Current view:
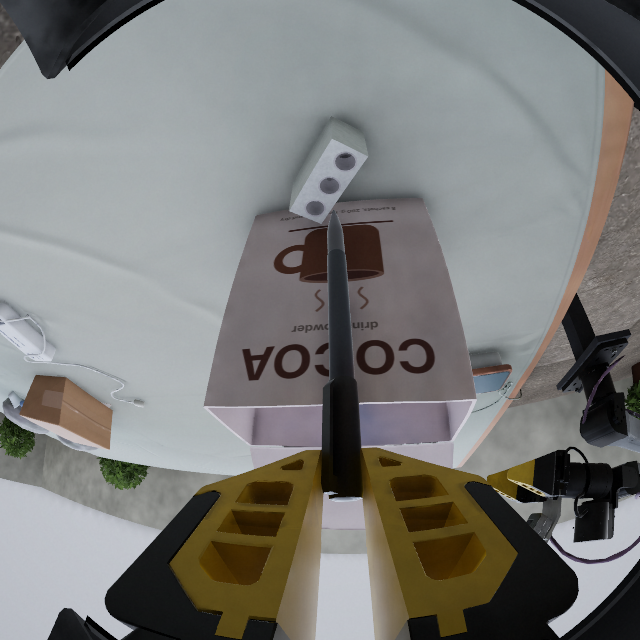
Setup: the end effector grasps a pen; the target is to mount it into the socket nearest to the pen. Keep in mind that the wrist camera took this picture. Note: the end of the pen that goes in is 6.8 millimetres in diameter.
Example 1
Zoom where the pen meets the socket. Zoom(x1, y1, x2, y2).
zoom(270, 160, 390, 280)
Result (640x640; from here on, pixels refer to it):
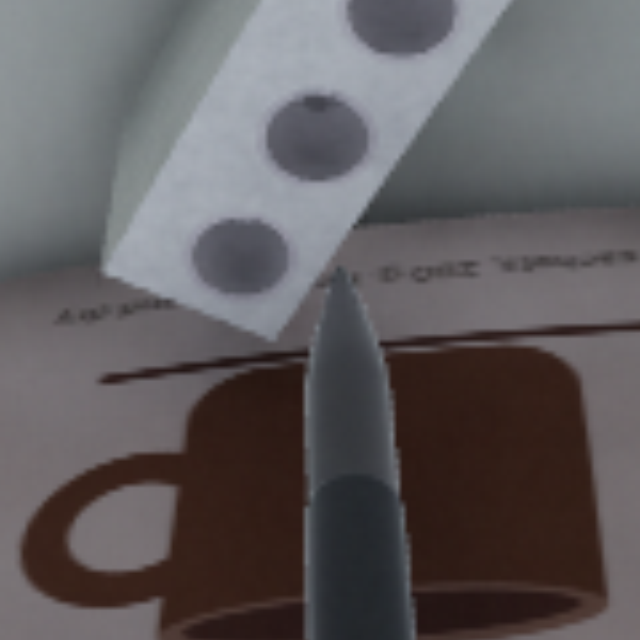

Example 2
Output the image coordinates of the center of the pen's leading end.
[340, 267]

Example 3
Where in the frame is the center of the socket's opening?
[317, 139]

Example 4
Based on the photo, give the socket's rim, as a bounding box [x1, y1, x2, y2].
[265, 95, 368, 181]

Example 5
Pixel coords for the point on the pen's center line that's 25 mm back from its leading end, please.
[347, 402]

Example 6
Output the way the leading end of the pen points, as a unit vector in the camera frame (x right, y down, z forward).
[0.01, -0.77, 0.64]

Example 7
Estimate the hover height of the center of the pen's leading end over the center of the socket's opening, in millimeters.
21.7

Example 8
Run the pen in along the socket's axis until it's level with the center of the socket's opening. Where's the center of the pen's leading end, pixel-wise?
[338, 159]

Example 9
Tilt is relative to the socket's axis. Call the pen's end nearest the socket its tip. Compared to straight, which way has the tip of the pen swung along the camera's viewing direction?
Away from the camera

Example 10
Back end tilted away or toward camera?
toward

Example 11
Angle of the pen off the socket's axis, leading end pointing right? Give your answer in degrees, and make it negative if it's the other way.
-1

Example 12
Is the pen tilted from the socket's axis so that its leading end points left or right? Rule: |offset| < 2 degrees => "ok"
ok

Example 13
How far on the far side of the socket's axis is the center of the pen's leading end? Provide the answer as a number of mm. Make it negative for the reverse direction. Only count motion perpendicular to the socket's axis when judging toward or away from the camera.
+2.8

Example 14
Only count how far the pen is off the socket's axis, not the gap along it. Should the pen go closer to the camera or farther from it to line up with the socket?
Closer

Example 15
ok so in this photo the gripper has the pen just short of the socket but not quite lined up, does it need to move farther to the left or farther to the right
farther to the left

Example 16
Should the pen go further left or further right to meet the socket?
left
